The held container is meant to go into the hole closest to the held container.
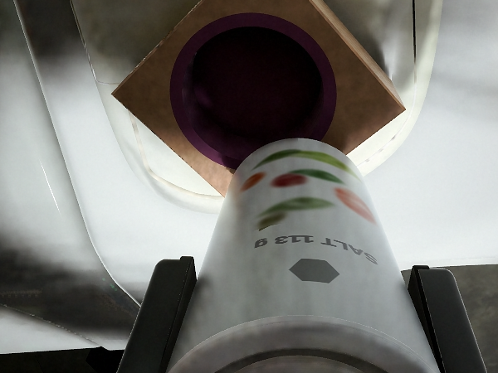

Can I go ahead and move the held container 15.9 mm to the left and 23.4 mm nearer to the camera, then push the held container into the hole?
Not yet. Swing the held container's rear end 9 degrees further from the camera, pivoting on its leading end. Then make that move, and slide it straight in.

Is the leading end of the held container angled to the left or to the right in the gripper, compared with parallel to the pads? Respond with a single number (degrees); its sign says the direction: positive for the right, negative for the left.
-1

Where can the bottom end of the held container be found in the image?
(297, 206)

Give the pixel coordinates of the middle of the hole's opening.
(252, 98)

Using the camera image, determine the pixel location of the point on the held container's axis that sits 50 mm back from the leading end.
(299, 302)

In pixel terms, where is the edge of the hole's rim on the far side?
(248, 161)

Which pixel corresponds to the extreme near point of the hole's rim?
(256, 26)

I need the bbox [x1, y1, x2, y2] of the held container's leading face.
[226, 138, 369, 270]

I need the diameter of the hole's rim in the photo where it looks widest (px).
142 px

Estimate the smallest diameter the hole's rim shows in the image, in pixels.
134 px

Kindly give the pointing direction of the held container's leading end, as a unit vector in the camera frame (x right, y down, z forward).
[0.05, -0.32, 0.95]

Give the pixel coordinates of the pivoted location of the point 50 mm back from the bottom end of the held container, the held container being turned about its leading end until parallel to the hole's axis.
(297, 335)
